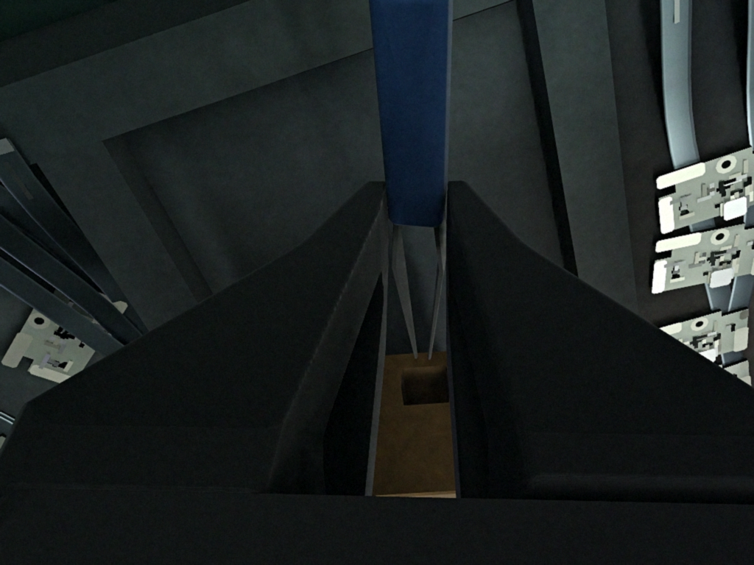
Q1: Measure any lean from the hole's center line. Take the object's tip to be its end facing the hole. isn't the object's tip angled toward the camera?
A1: no
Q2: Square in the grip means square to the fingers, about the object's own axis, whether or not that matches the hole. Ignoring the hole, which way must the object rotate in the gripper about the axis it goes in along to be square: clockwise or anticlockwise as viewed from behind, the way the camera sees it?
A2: anticlockwise
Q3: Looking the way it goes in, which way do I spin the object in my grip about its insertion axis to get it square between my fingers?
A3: Counterclockwise
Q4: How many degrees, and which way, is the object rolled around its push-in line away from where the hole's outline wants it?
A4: 9° clockwise.
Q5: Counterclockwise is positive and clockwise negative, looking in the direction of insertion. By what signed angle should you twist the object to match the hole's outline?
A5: +9°
